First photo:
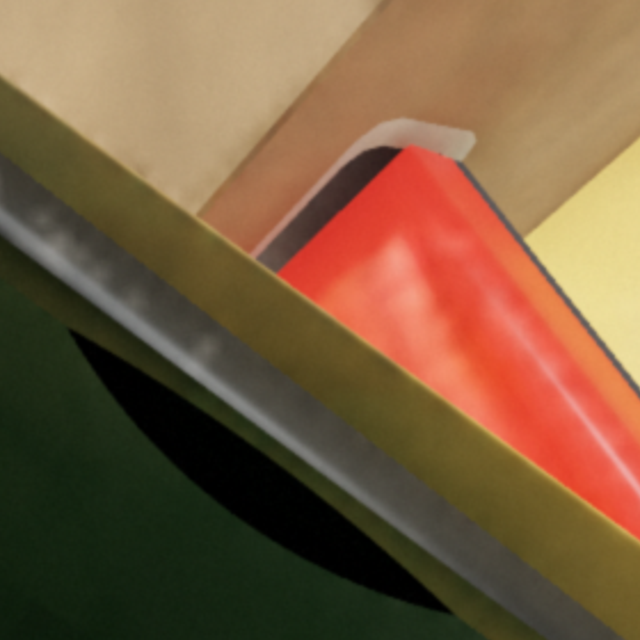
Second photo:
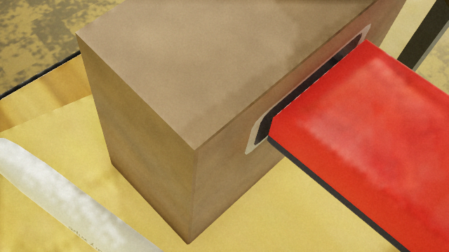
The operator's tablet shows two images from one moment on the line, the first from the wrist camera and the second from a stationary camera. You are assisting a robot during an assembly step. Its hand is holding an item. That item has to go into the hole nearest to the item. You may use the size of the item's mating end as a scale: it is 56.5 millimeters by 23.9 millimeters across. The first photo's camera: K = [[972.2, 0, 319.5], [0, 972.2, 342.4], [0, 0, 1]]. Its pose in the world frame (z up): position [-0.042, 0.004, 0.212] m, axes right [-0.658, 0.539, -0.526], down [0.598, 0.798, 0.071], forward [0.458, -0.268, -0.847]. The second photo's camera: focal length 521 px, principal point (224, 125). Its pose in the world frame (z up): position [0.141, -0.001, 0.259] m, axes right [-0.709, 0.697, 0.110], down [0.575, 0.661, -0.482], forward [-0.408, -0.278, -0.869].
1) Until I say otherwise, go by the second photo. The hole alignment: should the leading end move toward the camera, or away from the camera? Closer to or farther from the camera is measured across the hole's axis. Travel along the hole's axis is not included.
toward
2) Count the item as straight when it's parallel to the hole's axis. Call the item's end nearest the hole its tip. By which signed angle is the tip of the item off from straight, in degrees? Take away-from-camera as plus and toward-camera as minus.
+2.7°
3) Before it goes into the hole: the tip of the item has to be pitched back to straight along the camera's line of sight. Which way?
Toward the lens
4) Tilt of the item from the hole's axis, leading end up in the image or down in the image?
down
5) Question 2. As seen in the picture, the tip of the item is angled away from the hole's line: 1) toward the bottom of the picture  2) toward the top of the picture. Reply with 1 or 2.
1
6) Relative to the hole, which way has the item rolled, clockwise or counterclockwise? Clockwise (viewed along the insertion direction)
clockwise
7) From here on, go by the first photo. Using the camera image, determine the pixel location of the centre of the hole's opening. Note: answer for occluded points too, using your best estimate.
(281, 286)
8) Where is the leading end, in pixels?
(302, 280)
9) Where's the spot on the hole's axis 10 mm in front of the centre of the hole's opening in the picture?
(316, 338)
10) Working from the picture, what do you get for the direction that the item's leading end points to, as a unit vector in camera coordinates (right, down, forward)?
[-0.52, -0.79, 0.34]
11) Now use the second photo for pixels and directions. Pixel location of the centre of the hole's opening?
(308, 89)
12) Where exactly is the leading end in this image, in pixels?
(315, 88)
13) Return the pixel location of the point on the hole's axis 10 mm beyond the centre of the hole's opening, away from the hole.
(327, 105)
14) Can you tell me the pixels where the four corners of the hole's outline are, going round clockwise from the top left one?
(262, 116), (365, 28), (345, 66), (252, 148)
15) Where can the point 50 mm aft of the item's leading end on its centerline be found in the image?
(421, 167)
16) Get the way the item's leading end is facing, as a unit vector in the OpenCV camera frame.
[-0.72, -0.61, 0.33]
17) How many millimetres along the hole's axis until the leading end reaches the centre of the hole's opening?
1.4 mm
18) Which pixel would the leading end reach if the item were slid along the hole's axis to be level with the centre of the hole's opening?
(313, 86)
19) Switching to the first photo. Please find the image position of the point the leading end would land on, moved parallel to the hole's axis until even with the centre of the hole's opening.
(297, 273)
